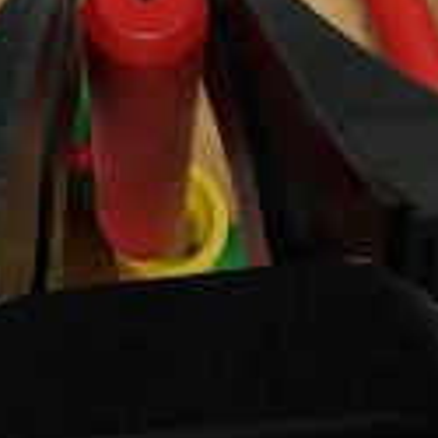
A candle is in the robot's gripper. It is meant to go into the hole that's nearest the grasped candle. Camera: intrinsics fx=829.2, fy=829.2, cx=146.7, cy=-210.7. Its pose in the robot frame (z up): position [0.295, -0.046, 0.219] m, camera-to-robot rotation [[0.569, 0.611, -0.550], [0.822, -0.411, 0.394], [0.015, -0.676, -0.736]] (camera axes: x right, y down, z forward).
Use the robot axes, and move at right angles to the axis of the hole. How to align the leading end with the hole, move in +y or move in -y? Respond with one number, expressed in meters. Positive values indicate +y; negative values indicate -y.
0.0091
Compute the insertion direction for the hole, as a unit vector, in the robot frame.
[0.00, 0.00, -1.00]
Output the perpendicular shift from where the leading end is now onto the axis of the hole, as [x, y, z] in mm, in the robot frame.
[-2.2, 9.1, 0.0]
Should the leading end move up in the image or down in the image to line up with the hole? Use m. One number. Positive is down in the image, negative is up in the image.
-0.0070
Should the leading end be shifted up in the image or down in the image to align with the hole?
up
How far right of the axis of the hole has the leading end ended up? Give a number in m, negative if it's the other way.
-0.0062
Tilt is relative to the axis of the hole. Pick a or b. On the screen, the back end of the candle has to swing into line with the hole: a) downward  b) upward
a
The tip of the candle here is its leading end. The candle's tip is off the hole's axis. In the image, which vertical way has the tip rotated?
Down
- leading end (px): [141, 229]
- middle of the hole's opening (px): [170, 215]
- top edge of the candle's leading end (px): [141, 196]
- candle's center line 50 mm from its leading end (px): [143, 104]
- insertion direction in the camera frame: [-0.01, 0.68, 0.74]
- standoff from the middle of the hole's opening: 0.0166 m
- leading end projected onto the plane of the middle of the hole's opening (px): [140, 252]
